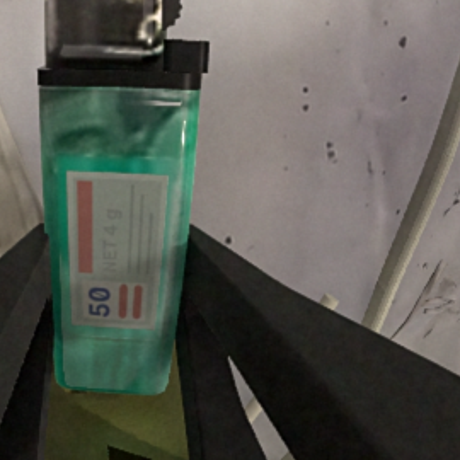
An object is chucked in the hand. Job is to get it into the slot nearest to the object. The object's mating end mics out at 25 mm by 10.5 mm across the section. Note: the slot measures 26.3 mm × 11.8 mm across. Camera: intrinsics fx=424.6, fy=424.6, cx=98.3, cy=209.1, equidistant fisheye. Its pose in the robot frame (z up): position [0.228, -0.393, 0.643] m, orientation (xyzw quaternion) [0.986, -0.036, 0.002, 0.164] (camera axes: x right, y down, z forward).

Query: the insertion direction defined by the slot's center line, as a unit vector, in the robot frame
[0.00, -1.00, 0.00]
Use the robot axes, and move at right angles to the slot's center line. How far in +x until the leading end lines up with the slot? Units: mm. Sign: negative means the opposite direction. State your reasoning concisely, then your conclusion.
Move right ≈ 0.8 mm, along [1.00, 0.00, 0.00]
Move away from the camera ≈ 6.5 mm, along [0.00, 0.00, -1.00]
x: 0.8 × 1.0 + 6.5 × 0.0 = 0.8 mm
So: 0.8
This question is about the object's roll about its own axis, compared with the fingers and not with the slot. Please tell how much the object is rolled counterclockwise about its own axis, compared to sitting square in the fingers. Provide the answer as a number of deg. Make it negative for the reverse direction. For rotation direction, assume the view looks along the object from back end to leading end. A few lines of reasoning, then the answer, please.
Across its leading end, its midline runs from x=57, y=372 to x=166, y=380
Square in the fingers, that would run from x=56, y=377 to x=166, y=375
So it's rolled about 7° clockwise
So: -7
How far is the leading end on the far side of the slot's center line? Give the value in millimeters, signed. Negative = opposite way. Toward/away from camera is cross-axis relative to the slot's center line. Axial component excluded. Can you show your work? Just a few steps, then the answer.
Leading end at x=111, y=377, slot at x=114, y=374
Gap along the axis ≈ 4.8 mm
Pushed straight in, it lands at x=112, y=392
Its miss has a component of 18.0 px toward the camera
Scale that way ≈ 2.75 px/mm
Offset = 18.0 / 2.75 = 6.5 mm
So: -6.5
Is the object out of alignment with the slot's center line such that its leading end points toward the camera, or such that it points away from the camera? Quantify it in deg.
6 degrees away
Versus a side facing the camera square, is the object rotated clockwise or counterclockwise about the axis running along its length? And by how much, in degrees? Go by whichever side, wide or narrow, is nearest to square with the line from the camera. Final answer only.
3 degrees clockwise
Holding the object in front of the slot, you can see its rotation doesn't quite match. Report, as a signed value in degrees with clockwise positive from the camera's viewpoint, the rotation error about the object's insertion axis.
+8 degrees
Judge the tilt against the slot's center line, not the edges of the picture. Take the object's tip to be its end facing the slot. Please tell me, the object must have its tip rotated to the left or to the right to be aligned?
To the right.
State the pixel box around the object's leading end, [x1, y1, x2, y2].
[56, 358, 166, 396]
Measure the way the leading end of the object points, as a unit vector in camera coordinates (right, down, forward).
[0.00, 0.91, 0.41]
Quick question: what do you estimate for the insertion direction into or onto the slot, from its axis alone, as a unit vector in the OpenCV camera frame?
[0.07, 0.94, 0.32]
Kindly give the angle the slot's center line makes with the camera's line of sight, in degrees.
49
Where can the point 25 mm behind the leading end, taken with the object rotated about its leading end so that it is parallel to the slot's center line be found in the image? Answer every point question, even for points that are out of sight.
x=104, y=282
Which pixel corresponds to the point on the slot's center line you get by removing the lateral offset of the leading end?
x=113, y=359
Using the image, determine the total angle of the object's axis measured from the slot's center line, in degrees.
7
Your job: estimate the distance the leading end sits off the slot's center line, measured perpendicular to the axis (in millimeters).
6.6
